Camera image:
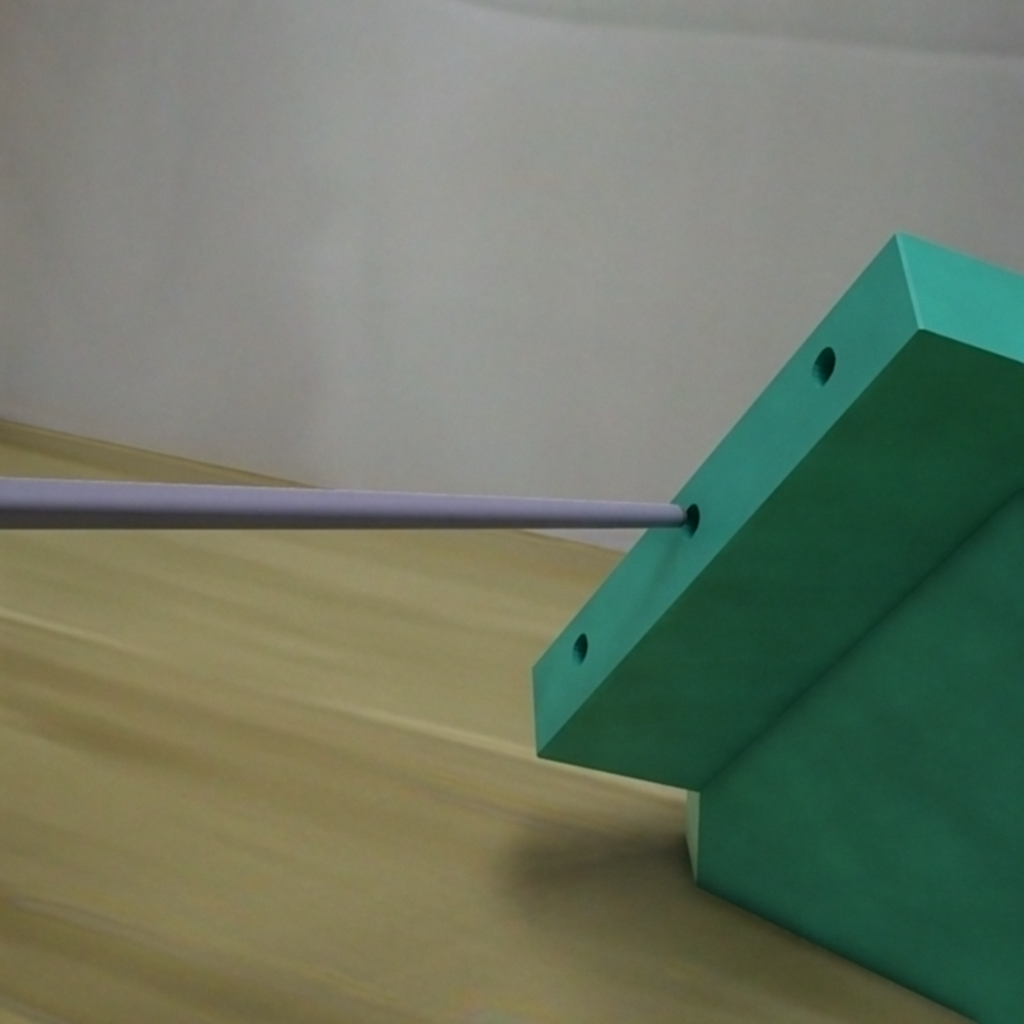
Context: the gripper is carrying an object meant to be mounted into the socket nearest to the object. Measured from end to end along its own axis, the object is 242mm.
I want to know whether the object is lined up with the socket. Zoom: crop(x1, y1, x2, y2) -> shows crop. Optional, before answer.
crop(490, 380, 720, 610)
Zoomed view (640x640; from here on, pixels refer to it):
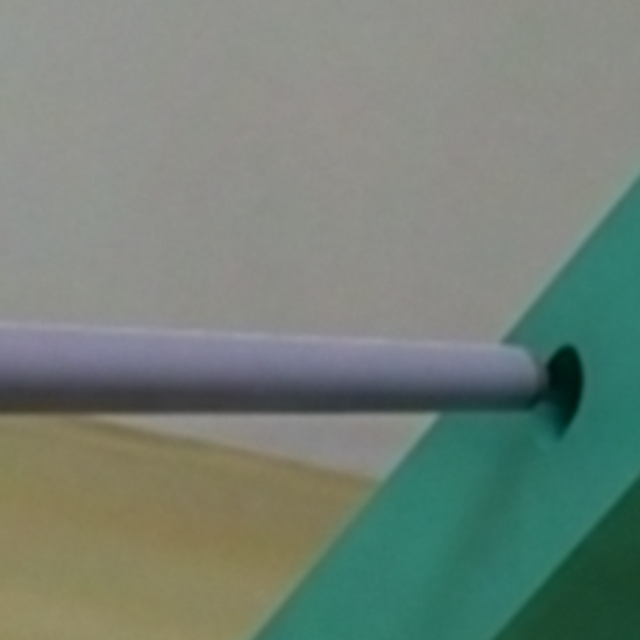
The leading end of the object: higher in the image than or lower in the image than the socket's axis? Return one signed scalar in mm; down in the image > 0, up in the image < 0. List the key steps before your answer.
Leading end at [527, 380], socket at [556, 396]
Gap along the axis ≈ 2.1 mm
Pushed straight in, it lands at [557, 388]
Its miss has a component of 8.5 px up in the image
Scale that way ≈ 16.04 px/mm
Offset = 8.5 / 16.04 = 0.5 mm
Answer: -0.5
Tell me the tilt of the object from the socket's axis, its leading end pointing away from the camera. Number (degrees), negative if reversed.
19
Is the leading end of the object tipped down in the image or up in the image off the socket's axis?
up
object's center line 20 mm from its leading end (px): [287, 375]
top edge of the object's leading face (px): [532, 347]
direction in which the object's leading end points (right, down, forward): [0.78, 0.01, 0.63]
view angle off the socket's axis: 64°
